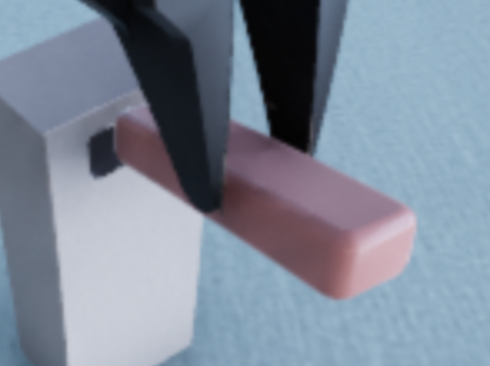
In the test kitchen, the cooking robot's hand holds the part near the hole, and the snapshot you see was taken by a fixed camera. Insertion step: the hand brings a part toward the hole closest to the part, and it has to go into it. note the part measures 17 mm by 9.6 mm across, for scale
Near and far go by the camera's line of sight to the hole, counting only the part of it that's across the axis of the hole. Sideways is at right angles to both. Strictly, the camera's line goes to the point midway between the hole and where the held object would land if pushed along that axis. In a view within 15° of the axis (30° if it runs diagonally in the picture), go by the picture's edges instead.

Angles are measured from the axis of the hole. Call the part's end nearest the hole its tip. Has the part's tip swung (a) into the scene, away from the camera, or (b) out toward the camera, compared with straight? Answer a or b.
a

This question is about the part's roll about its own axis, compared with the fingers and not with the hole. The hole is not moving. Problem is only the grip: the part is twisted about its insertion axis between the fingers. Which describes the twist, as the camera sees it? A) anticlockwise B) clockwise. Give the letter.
B

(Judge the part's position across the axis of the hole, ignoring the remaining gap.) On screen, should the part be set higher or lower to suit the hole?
lower

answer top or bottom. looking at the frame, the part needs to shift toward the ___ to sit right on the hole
bottom

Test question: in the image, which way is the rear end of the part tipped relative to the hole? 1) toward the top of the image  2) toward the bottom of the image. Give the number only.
1

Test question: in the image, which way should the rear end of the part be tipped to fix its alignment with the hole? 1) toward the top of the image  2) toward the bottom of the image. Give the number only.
2

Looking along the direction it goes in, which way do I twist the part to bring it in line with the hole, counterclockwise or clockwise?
Twist it 11° counterclockwise.
